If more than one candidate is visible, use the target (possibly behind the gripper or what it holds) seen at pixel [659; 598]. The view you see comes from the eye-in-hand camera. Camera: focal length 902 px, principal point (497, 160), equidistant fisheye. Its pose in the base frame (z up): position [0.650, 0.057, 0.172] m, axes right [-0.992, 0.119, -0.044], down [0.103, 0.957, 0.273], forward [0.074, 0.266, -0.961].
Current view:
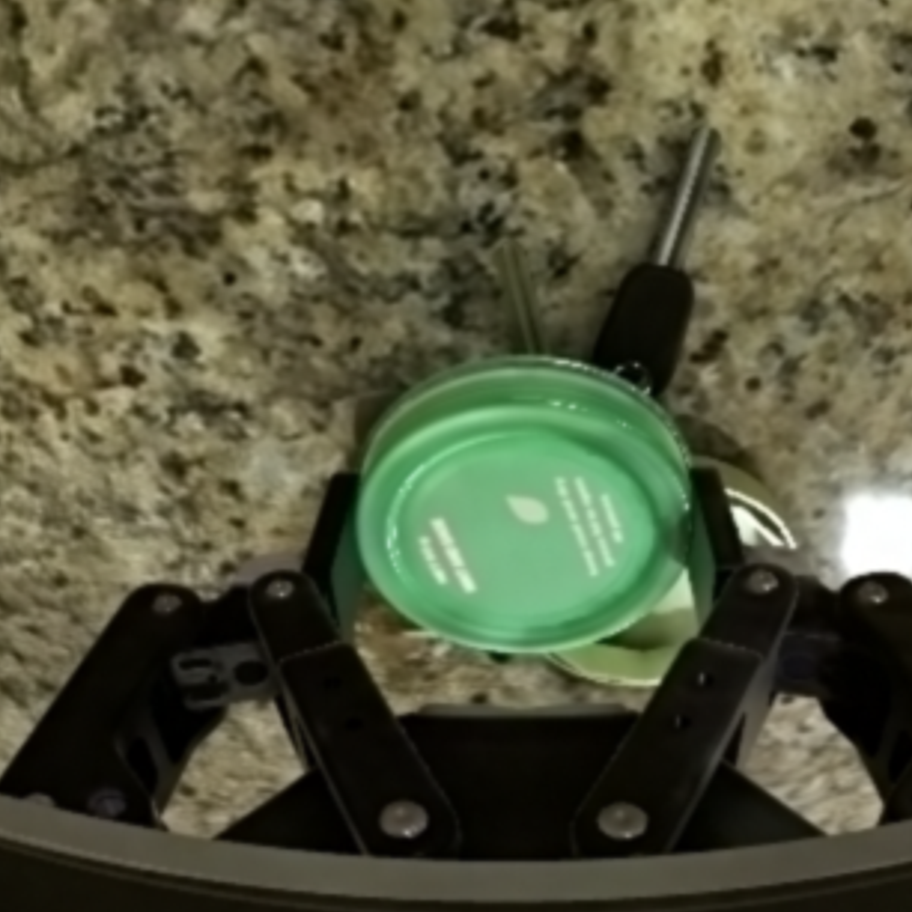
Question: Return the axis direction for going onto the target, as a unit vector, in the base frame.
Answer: [0.00, 0.00, -1.00]
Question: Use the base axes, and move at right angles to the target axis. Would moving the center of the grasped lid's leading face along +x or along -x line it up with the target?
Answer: -x
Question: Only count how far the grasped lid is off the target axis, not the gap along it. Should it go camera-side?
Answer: No.
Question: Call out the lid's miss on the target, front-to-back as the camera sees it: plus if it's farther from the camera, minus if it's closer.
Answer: -34.6 mm
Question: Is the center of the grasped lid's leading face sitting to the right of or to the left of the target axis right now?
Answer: left
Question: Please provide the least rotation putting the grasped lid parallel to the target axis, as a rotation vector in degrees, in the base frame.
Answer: [1, 1, 0]
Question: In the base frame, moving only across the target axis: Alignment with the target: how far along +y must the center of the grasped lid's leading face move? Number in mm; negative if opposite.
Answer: +34.9
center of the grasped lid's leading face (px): (524, 499)
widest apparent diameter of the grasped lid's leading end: 339 px
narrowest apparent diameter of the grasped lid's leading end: 262 px
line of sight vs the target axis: 44°
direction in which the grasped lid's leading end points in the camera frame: [0.03, -0.29, 0.96]
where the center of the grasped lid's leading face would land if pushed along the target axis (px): (524, 495)
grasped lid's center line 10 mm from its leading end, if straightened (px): (523, 528)
